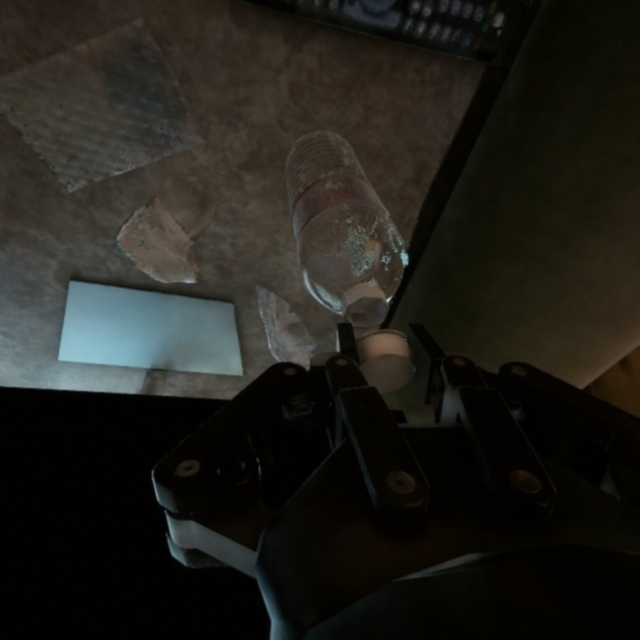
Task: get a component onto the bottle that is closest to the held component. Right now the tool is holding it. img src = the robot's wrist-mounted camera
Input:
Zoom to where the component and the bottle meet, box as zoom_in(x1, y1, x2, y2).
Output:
zoom_in(300, 260, 450, 410)
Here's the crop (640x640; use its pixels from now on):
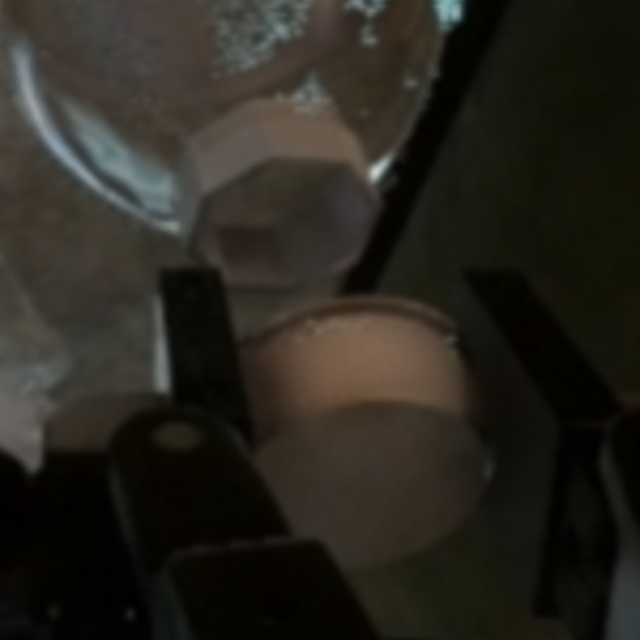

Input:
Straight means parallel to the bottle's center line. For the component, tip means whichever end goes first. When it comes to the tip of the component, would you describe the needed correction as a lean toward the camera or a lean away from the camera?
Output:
Toward

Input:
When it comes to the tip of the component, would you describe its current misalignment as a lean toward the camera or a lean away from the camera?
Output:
Away

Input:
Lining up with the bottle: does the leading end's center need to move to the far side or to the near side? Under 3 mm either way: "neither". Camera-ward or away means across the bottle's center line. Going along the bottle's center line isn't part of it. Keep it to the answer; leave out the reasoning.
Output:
neither

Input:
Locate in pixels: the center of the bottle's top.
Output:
[282, 229]

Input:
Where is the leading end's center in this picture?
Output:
[339, 395]

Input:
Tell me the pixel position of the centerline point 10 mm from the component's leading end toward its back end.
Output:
[359, 462]

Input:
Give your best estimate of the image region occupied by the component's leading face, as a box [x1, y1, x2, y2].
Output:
[203, 294, 475, 485]

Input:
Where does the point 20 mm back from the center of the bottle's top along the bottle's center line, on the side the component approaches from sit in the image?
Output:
[320, 350]

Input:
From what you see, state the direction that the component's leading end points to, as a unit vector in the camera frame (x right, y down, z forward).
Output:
[-0.07, -0.64, 0.76]

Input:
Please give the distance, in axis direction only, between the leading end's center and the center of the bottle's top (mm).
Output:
27 mm

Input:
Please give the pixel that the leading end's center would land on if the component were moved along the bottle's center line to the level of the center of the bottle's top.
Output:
[287, 226]
